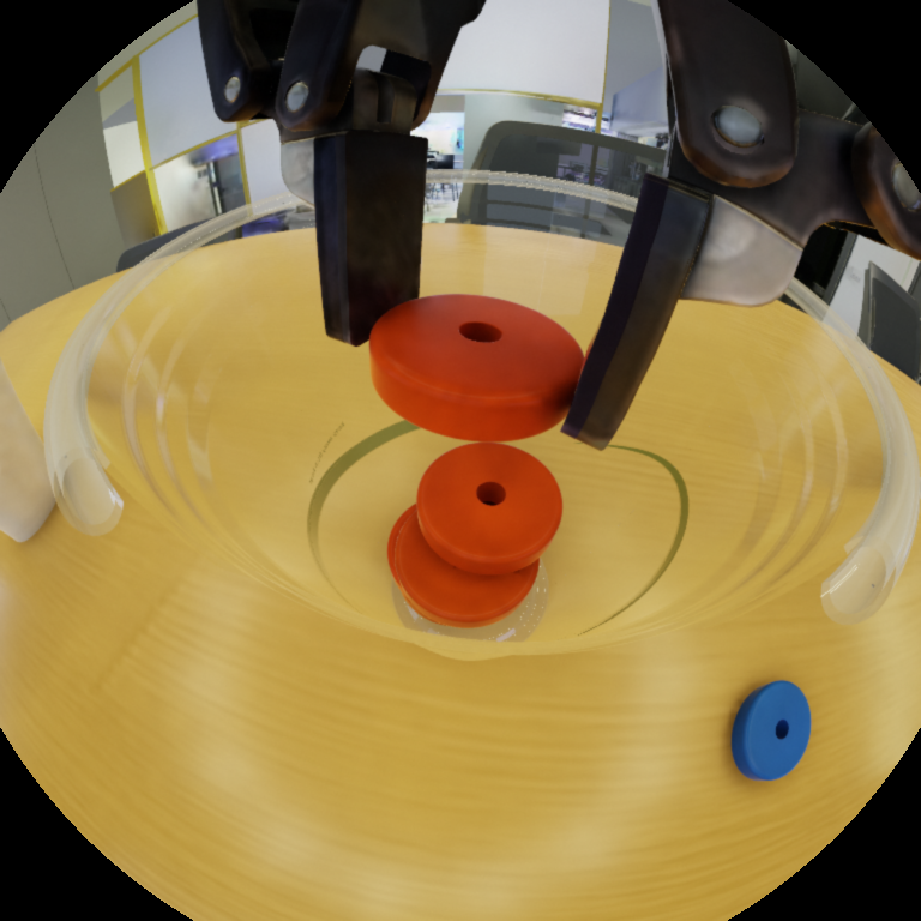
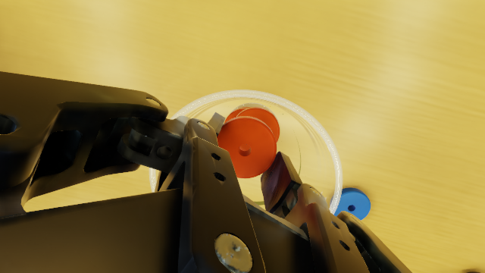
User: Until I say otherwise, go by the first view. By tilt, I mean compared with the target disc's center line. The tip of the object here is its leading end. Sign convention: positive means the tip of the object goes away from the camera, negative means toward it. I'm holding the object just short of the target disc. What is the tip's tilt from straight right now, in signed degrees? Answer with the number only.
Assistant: -2
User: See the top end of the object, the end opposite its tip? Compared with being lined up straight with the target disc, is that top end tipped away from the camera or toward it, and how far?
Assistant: Away from the camera, 2 degrees.
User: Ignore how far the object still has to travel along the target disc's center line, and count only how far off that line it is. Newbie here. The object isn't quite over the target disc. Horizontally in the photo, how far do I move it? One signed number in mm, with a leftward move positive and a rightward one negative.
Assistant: -6.2 mm
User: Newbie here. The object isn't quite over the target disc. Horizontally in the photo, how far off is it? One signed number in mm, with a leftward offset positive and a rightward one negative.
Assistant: +6.2 mm
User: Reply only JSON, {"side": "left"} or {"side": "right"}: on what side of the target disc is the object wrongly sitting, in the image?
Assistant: {"side": "left"}
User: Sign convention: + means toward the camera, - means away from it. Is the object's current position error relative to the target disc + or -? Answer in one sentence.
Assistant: The error is -.
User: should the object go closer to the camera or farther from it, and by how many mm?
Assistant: closer to the camera, 0.9 mm
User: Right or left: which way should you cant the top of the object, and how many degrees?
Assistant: Left, 4 degrees
